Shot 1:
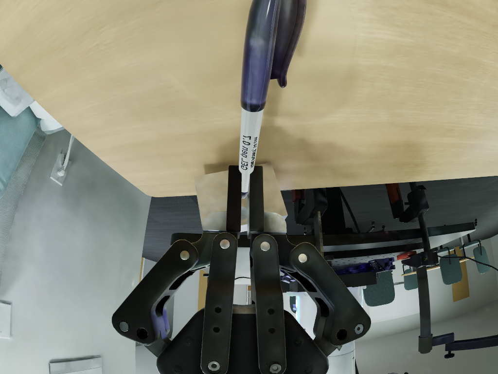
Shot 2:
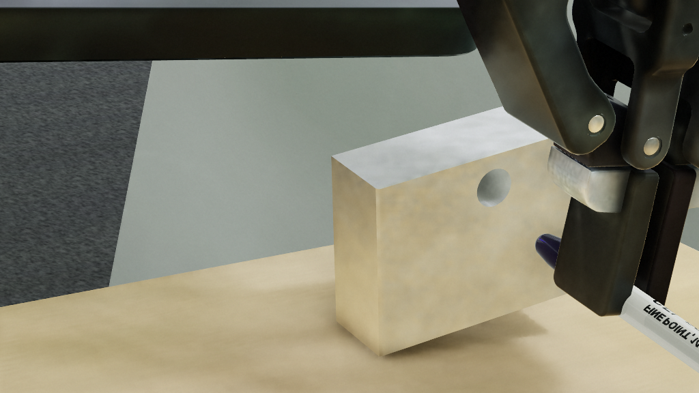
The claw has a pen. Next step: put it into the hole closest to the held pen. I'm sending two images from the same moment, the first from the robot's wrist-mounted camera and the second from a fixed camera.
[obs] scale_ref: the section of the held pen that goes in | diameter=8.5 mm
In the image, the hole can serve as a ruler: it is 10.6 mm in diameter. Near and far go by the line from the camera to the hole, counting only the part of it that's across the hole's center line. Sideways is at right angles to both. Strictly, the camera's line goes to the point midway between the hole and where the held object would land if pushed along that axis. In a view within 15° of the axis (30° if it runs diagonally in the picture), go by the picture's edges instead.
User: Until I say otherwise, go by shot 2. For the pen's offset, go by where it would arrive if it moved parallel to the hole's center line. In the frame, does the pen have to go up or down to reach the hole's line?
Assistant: It has to go up in the frame.

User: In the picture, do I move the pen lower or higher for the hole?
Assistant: Move it higher in the picture.

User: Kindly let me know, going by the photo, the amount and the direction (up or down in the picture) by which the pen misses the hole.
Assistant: Down, 4 mm
